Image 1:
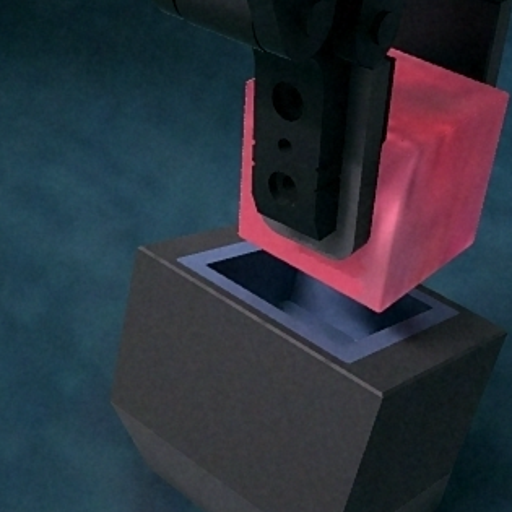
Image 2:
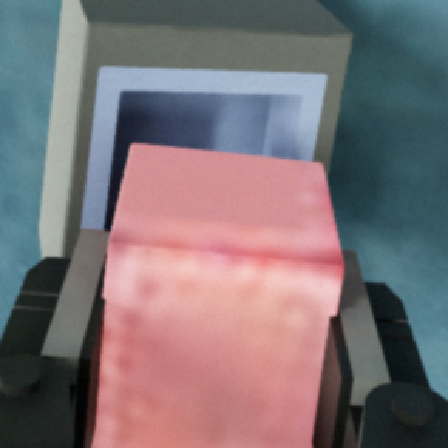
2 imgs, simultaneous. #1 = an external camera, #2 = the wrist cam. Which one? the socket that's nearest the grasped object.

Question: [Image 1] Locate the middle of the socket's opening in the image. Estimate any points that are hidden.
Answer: (321, 286)

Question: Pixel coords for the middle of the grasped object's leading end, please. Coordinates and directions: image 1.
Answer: (357, 240)

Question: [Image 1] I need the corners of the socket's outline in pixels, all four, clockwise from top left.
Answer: (204, 264), (305, 237), (434, 307), (342, 347)

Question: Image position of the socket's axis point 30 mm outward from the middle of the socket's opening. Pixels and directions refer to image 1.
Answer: (359, 155)

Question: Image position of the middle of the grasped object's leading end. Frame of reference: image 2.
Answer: (215, 242)

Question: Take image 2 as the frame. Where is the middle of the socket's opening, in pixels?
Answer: (201, 182)

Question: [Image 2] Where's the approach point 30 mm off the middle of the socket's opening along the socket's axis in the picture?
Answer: (241, 270)

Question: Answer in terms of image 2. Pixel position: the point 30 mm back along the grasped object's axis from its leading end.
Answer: (213, 346)

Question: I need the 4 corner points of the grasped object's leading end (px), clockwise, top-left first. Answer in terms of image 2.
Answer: (131, 141), (323, 161), (295, 336), (112, 319)

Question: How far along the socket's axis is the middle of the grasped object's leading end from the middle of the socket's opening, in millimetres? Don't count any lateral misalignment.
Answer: 13.4 mm

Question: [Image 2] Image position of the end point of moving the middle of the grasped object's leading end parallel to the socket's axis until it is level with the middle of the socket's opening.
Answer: (199, 204)

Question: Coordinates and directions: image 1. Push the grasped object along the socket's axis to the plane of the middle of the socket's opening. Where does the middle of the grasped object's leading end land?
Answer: (340, 296)

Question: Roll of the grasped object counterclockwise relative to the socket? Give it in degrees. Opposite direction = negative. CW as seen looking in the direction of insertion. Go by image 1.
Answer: 1

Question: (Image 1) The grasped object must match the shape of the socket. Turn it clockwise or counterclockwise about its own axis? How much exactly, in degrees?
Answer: clockwise, 1°

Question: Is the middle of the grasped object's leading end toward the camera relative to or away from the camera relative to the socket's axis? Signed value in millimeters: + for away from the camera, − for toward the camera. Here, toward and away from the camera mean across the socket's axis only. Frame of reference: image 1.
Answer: -2.2

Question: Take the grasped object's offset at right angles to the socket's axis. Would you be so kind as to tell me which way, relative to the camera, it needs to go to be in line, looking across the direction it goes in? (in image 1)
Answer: Away from the camera

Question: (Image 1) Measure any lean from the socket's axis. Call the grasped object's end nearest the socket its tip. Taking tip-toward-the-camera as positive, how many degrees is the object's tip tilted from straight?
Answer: -13 degrees

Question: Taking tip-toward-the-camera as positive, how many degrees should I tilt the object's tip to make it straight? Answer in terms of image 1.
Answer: 13 degrees

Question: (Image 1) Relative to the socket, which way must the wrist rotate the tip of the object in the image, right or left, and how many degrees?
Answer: Left, 7 degrees

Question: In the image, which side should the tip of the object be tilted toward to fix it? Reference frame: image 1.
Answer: Left

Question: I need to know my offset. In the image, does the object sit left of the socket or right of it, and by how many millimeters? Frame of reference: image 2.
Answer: Left of it, 2.1 mm

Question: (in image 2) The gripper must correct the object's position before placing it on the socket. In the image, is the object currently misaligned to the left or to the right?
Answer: To the left

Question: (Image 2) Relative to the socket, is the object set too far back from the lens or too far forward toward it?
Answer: Too far back from the lens, 4.4 mm.

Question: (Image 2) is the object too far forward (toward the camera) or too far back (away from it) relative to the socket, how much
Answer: too far back, 4.4 mm
